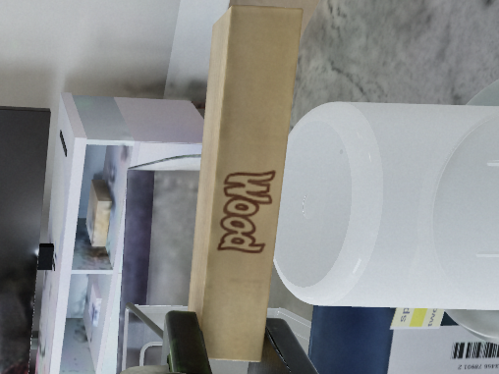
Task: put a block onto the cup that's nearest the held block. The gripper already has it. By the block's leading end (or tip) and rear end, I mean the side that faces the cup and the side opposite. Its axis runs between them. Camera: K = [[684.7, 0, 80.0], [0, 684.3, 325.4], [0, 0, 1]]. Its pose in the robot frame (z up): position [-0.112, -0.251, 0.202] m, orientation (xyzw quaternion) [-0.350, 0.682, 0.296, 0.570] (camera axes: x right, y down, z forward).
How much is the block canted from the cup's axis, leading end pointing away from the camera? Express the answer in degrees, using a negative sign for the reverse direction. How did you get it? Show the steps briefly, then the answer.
If it were straight, the block would be seen about 65° from end-on
It's seen about 76° from end-on
Its rear end leans 76 - 65 = 11° farther from the camera, so its leading end points closer to the camera
Final answer: -11
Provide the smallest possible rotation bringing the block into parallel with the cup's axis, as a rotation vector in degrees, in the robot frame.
[7, -9, 0]
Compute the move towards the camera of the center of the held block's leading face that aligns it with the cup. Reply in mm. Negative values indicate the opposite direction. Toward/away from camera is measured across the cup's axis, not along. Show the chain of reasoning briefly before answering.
Leading end at [268, 192], cup at [305, 205]
Gap along the axis ≈ 5.8 mm
Pushed straight on, it lands at [291, 193]
Its miss has a component of 14.8 px farther from the camera
Scale that way ≈ 2.12 px/mm
Offset = 14.8 / 2.12 = 7.0 mm
Final answer: +7.0
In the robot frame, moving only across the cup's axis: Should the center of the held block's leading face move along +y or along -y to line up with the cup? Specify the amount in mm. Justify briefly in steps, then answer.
Move down in the image ≈ 2.5 mm, along [-0.69, 0.73, 0.00]
Move farther from the camera ≈ -7.0 mm, along [0.73, 0.69, 0.00]
y: 2.5 × 0.73 + -7.0 × 0.69 = -3.0 mm
Final answer: -y, 3.0 mm
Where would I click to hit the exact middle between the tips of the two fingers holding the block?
[220, 351]
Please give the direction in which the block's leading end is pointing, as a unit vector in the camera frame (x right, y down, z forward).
[1.00, 0.05, -0.02]
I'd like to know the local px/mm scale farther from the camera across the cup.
2.2
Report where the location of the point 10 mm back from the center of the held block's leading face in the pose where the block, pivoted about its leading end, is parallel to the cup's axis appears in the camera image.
[226, 191]
